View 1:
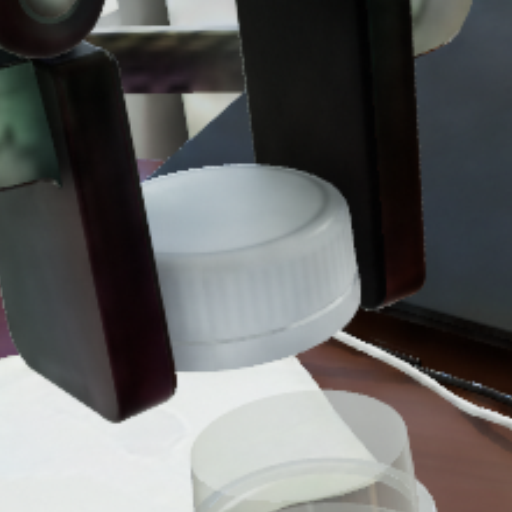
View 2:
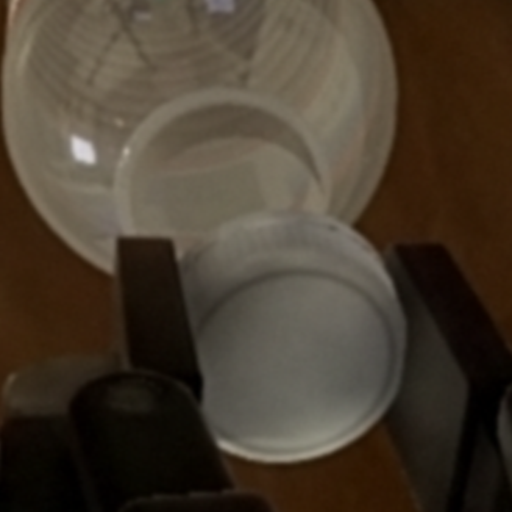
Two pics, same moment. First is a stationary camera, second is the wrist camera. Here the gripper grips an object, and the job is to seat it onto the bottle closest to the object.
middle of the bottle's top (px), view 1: [298, 442]
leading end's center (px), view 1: [228, 308]
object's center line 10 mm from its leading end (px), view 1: [216, 223]
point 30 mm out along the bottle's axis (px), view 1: [266, 191]
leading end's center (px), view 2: [276, 317]
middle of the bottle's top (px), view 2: [232, 224]
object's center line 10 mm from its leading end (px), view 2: [289, 357]
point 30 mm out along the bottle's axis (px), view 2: [262, 340]
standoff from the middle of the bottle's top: 16.6 mm
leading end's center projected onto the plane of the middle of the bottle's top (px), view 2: [259, 256]
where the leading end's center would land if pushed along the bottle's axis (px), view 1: [247, 441]
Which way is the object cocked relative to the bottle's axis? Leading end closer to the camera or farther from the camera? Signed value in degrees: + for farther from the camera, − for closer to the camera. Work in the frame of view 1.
1
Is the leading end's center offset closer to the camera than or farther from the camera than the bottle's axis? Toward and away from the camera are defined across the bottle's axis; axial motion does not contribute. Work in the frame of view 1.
farther
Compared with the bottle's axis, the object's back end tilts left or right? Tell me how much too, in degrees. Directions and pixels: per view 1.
0 deg
